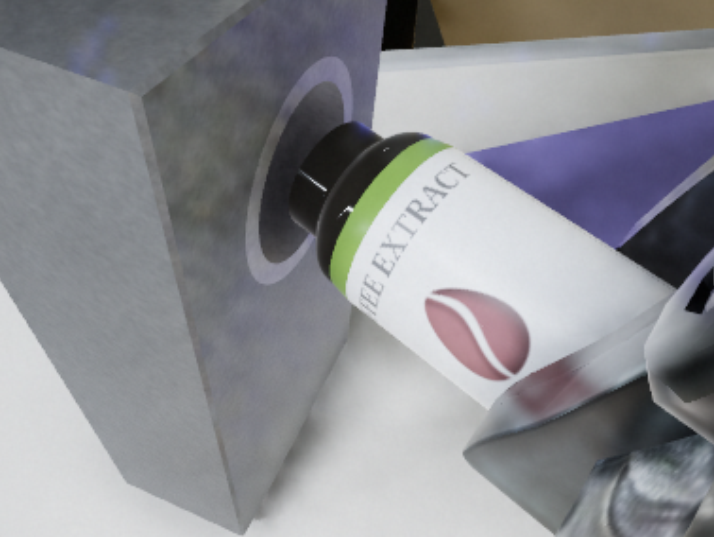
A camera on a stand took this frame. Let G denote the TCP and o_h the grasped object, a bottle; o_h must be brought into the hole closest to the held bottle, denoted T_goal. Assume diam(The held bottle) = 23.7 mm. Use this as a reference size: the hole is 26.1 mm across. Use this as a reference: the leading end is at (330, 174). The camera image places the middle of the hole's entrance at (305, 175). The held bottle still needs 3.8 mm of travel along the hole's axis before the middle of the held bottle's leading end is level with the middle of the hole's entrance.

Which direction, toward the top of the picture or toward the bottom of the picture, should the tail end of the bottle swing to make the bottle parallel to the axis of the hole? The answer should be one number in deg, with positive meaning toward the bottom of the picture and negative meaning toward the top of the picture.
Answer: -15

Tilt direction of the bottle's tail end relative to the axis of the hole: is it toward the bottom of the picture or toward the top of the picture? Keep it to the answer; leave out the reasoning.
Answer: Down

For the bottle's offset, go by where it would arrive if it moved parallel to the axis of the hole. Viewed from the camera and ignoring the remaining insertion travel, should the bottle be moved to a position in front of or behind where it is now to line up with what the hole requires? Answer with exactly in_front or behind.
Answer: behind

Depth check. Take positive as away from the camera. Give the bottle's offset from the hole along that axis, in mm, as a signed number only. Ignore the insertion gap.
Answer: -1.6

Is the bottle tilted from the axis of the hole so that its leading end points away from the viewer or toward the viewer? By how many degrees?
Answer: Away, 11°

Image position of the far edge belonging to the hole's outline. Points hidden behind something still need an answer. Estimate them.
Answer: (331, 184)

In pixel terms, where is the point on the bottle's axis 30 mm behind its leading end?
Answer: (514, 305)

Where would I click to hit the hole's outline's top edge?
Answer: (335, 84)

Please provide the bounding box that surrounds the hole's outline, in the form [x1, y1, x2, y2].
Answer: [258, 81, 344, 263]

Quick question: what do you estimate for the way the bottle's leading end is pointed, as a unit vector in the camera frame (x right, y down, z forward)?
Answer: [-0.77, -0.57, 0.29]

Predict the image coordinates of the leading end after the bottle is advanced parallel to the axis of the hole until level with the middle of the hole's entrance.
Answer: (305, 165)

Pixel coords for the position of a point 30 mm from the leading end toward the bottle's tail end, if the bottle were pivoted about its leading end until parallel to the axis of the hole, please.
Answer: (544, 249)
